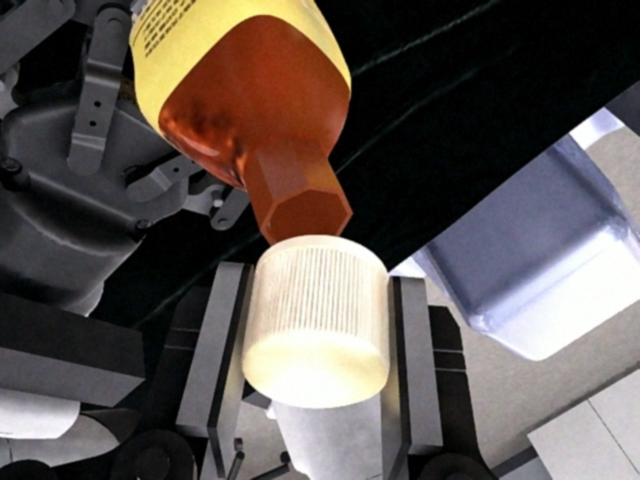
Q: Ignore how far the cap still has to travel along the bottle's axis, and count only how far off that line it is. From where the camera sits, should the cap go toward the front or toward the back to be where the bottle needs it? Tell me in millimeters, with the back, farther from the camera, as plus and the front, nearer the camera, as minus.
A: +0.7 mm
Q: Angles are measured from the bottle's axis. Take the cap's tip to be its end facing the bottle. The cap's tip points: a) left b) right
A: b
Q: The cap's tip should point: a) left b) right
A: a
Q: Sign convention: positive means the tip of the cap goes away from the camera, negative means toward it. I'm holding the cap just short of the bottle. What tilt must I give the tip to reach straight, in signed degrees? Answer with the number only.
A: -6.7
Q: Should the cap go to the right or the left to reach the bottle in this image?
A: The right
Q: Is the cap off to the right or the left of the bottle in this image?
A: The left
